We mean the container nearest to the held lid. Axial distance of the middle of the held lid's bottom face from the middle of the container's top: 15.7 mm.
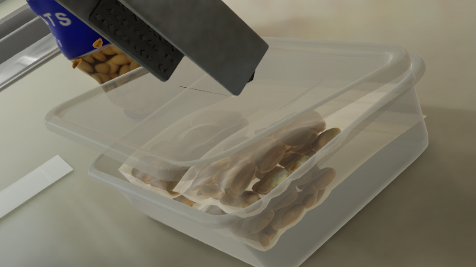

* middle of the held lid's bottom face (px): (206, 94)
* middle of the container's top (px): (231, 118)
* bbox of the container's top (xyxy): [74, 49, 447, 235]
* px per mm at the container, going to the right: 2.1
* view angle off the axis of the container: 71°
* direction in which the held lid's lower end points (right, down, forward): [0.29, 0.88, 0.36]
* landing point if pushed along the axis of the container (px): (222, 122)
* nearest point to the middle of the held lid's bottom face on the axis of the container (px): (215, 91)
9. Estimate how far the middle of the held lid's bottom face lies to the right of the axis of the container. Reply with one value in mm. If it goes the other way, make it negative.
-4
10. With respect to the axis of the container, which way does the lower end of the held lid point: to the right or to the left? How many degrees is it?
left, 11°
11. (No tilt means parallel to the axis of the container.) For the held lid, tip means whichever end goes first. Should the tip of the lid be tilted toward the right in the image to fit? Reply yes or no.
yes
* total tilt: 11°
